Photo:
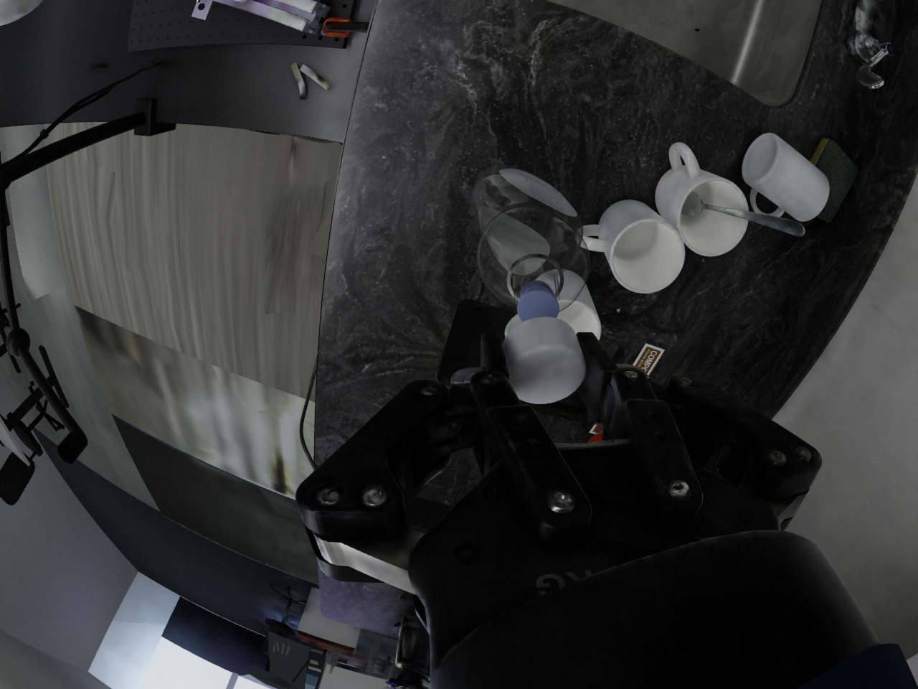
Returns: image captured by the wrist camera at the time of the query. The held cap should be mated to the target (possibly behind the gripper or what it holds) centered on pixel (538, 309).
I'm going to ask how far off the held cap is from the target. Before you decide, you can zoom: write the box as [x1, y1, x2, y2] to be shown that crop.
[460, 250, 630, 420]
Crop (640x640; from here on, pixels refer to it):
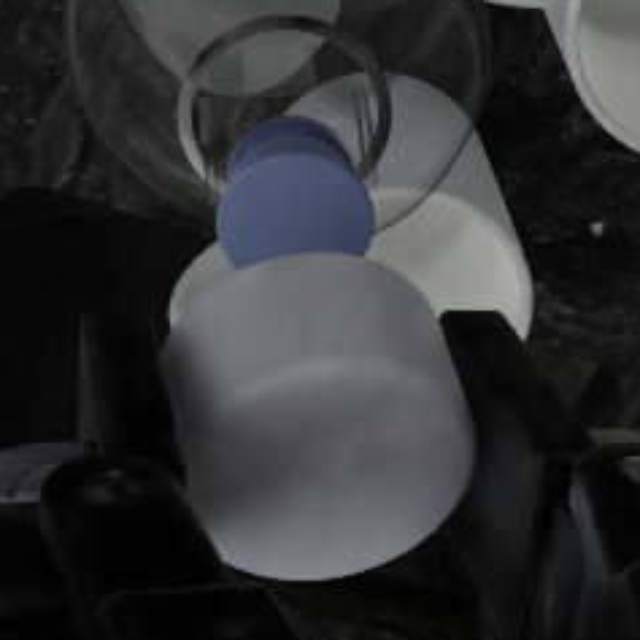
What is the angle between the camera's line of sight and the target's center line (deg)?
29°
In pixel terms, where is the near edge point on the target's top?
[290, 153]
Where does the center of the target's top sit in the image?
[295, 226]
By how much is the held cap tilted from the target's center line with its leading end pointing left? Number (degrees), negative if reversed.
8
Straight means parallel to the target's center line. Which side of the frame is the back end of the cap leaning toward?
Right
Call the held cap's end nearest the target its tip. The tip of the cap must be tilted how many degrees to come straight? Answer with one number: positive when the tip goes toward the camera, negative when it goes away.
-7°
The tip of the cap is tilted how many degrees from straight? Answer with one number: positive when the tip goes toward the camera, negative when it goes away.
+7°
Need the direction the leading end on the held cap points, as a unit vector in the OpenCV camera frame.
[-0.02, -0.64, 0.77]
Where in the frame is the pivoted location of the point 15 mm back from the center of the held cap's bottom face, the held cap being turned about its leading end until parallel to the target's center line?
[304, 452]
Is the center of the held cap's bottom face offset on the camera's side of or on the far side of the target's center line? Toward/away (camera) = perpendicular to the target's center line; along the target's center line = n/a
camera's side
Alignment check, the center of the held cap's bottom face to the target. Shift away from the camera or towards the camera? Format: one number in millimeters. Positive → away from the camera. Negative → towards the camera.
2
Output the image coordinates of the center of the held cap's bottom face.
[300, 369]
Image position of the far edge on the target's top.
[299, 295]
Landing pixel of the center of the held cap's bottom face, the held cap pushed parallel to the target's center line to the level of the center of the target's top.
[291, 214]
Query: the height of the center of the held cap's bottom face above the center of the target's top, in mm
36 mm
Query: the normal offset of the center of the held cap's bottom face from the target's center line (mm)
2 mm
